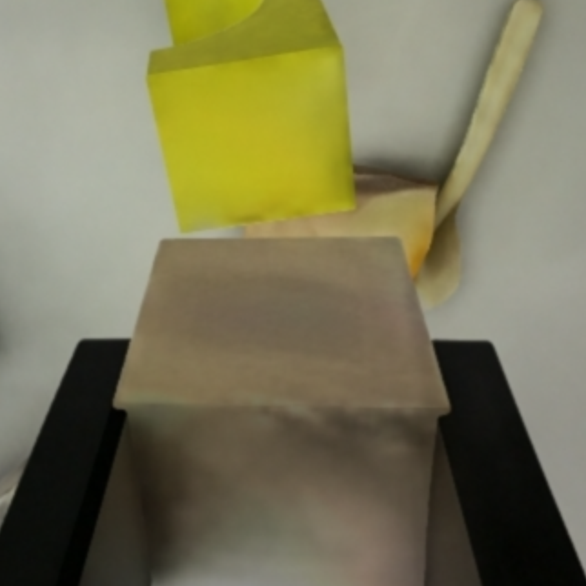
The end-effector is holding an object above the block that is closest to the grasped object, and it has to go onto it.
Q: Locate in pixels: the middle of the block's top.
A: (256, 146)
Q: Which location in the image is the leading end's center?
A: (280, 333)
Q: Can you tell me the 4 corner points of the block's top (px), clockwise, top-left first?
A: (143, 75), (344, 43), (357, 211), (180, 236)
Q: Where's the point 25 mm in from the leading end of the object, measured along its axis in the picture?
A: (281, 497)
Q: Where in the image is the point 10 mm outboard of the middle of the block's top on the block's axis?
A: (261, 180)
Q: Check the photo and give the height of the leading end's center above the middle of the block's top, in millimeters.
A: 32.0 mm
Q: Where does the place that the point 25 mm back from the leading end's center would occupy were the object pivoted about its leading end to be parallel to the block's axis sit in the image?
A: (305, 515)
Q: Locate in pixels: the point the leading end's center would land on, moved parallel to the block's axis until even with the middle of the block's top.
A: (262, 195)
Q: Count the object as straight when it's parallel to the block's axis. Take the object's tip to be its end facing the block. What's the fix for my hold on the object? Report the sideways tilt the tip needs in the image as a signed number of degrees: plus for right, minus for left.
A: -5°
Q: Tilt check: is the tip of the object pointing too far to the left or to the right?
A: right
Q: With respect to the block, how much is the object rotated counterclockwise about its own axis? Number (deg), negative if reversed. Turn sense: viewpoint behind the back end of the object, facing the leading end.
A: -6
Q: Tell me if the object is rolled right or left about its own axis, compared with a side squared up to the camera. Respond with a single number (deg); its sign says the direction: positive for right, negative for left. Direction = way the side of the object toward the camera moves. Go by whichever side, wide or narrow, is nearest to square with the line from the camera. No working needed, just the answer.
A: -1
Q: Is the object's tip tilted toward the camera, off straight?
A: No.
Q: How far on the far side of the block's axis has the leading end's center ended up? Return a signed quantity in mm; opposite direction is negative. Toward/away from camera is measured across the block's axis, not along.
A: +9.2
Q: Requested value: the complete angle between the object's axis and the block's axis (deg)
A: 8°
